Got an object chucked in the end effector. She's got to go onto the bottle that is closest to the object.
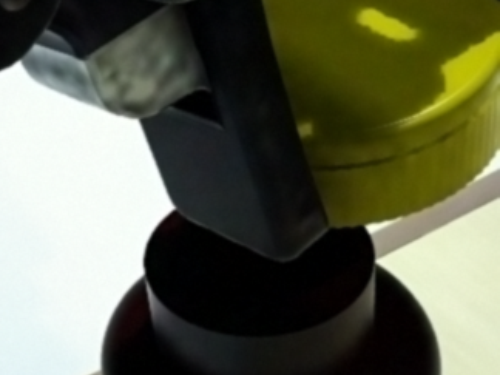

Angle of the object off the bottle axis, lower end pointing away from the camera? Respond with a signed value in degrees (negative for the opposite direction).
4
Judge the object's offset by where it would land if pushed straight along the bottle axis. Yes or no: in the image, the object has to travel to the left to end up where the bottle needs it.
Yes
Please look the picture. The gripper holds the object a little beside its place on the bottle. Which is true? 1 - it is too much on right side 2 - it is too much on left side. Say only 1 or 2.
1
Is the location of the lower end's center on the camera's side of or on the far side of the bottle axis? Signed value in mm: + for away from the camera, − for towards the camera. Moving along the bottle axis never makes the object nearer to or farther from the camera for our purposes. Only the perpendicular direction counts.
6
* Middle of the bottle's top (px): (255, 254)
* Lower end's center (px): (338, 119)
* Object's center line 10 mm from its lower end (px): (333, 61)
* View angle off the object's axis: 48°
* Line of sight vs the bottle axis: 46°
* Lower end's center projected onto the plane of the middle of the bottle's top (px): (339, 226)
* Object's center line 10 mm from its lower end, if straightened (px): (337, 57)
